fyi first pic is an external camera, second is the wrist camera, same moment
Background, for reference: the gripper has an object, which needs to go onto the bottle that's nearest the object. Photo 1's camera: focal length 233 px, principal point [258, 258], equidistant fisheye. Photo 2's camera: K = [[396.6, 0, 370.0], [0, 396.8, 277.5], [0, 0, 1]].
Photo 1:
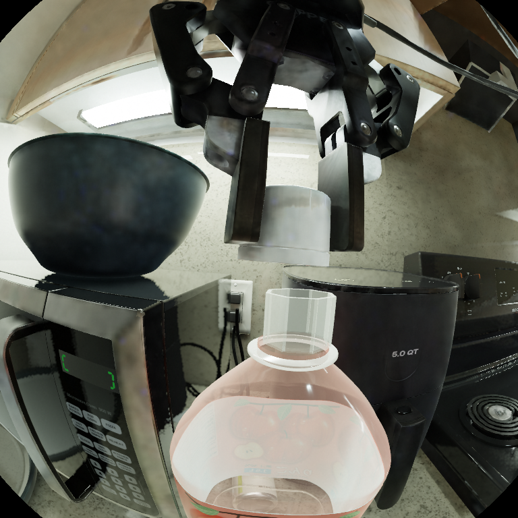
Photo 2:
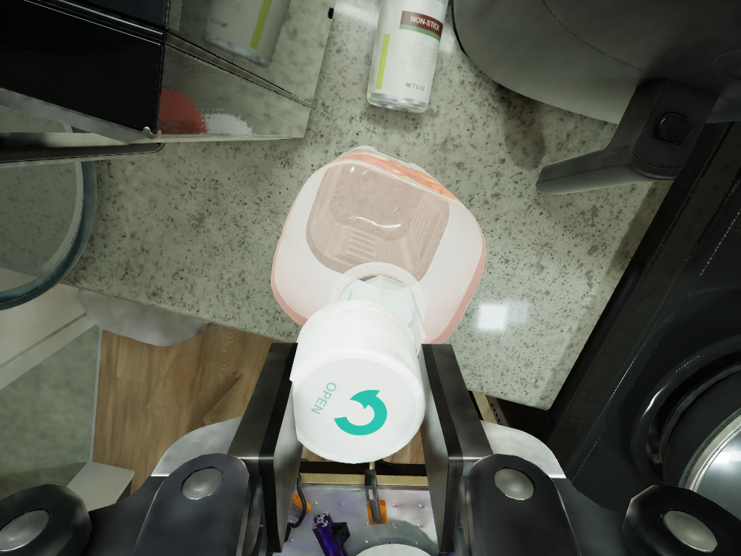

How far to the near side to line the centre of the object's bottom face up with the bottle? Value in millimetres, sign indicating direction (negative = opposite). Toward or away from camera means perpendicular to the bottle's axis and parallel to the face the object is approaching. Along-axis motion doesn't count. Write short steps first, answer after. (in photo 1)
Photo 1: leading end at [283, 263], bottle at [301, 293]
Photo 2: leading end at [356, 352], bottle at [382, 337]
Let g be the gap along the axis, d the offset away from photo 1's camera, and s the offset to the right in photo 1
s ≈ -6.8 mm
In photo 1 it looks 9.6 mm out along the axis: 0.99 g + 0.13 d + 0.01 s = 9.6
In photo 2 it looks 3.6 mm out along the axis: 0.47 g - 0.8 d + 0.38 s = 3.6
Solving: g = 10.0 mm, d = -1.8 mm
Final answer: -1.8

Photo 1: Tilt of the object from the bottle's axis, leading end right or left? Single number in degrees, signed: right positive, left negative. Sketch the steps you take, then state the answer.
Leading end at [283, 263]
20 mm back along its center line: [287, 205]
If it were straight, that would be at [285, 205]
The difference has a component of 1.2 px right
At about 2.89 px/mm, that's 1.2 / 2.89 = 0.4 mm
Its tail end leans asin(0.4 / 20) = 1° that way, so its leading end points left
Final answer: -1

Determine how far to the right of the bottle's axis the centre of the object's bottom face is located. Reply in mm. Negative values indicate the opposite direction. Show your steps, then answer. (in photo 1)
Leading end at [283, 263], bottle at [301, 293]
Gap along the axis ≈ 10.0 mm
Pushed straight on, it lands at [281, 292]
Its miss has a component of 19.7 px left
Scale that way ≈ 2.9 px/mm
Offset = 19.7 / 2.9 = 6.8 mm
Final answer: -6.8

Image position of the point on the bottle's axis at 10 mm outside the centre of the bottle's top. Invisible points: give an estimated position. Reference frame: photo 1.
[302, 264]

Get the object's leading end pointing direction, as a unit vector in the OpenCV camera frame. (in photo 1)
[-0.08, 1.00, 0.01]

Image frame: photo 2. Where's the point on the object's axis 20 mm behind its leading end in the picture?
[353, 401]

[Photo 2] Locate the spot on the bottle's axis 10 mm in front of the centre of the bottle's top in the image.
[382, 355]

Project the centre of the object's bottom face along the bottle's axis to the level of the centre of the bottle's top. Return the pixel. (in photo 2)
[357, 334]
